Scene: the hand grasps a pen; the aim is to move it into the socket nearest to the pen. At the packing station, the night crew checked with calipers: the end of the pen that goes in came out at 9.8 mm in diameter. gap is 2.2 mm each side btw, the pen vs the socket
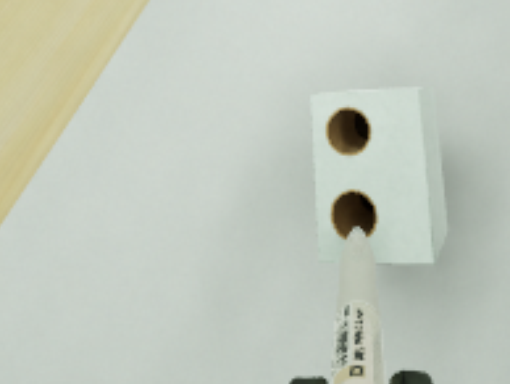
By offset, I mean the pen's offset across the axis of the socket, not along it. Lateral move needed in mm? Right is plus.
-1.8 mm
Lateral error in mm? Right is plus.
1.8 mm
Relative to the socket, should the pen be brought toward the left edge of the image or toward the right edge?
It should be brought toward the left edge.
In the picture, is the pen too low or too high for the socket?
It's too low in the picture.
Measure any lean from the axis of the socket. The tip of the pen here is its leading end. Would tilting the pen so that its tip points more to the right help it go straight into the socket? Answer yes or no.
yes
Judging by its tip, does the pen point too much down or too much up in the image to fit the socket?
up
